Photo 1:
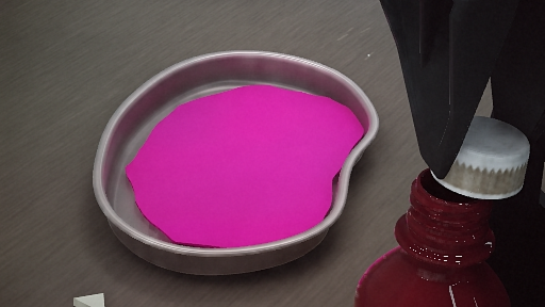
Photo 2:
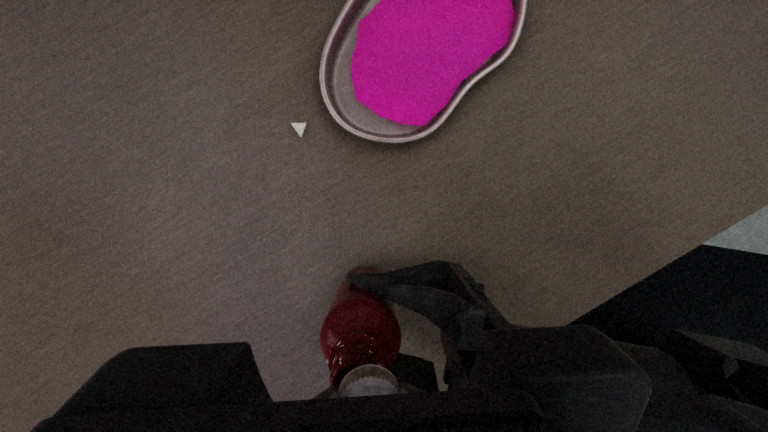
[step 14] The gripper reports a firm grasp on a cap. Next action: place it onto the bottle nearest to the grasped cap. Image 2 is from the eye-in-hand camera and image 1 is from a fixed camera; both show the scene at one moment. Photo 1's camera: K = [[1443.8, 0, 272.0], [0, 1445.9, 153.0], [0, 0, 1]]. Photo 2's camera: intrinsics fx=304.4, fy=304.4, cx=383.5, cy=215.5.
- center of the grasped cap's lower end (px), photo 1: (476, 176)
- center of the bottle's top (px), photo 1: (453, 184)
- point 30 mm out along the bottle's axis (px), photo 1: (467, 103)
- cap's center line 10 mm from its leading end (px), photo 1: (482, 149)
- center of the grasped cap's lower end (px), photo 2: (369, 394)
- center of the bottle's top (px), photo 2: (355, 385)
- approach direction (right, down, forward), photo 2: [-0.02, -0.08, 1.00]
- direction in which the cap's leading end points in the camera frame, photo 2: [-0.09, -0.05, 0.99]
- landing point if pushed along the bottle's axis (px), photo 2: (369, 390)
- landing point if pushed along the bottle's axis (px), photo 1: (475, 184)
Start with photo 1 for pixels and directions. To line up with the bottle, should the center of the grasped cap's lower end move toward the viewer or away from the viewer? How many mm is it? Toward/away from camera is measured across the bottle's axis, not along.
toward, 2.3 mm
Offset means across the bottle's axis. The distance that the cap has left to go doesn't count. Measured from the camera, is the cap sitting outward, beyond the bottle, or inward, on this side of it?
Outward
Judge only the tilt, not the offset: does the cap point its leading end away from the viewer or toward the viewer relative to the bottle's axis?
toward
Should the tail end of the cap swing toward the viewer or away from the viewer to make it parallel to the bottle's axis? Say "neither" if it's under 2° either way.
toward
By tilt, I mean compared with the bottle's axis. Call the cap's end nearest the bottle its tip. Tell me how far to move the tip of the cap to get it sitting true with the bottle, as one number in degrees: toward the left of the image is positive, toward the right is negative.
-2°
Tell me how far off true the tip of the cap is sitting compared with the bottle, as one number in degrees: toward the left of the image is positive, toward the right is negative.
2°
